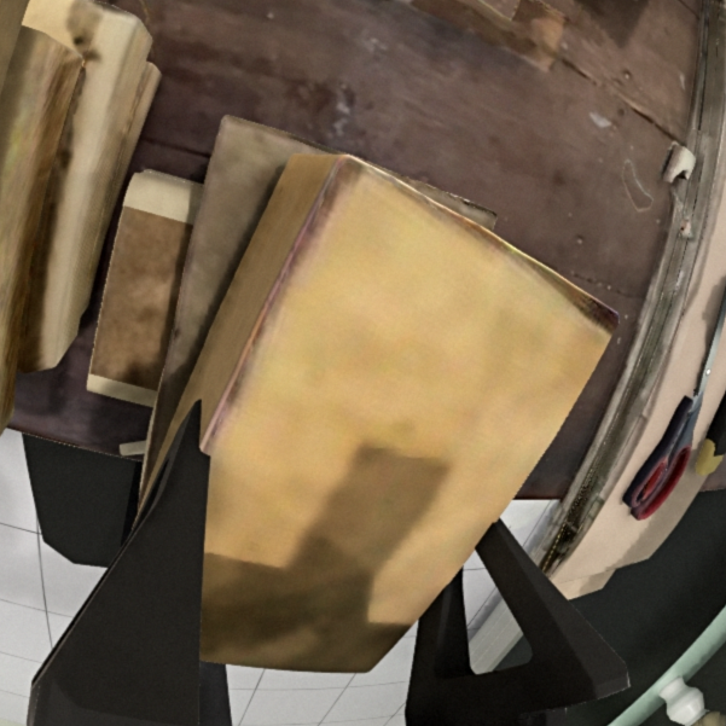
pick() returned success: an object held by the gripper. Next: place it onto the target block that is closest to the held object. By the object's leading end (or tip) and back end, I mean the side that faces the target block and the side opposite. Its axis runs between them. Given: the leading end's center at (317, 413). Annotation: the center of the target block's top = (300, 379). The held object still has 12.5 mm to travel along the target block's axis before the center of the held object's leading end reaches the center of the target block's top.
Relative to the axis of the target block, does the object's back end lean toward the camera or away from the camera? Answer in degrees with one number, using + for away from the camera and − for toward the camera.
0

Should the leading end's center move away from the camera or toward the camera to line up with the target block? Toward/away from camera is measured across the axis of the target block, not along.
Toward

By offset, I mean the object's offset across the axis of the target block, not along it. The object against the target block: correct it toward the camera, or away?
toward the camera

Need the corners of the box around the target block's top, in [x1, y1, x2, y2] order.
[126, 112, 500, 546]

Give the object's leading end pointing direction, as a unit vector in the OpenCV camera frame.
[-0.25, -0.28, 0.93]

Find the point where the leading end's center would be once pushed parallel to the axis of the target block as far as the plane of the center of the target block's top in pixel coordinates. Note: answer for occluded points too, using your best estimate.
(310, 395)

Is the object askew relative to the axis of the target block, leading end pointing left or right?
Left

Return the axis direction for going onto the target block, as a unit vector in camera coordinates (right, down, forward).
[-0.21, -0.30, 0.93]

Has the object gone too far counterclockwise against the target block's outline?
No

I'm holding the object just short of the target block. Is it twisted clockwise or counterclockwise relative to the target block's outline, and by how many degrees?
Clockwise, 8 degrees.

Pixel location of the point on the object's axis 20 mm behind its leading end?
(334, 448)

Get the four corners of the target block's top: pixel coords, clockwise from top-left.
(223, 112), (500, 213), (354, 546), (126, 514)
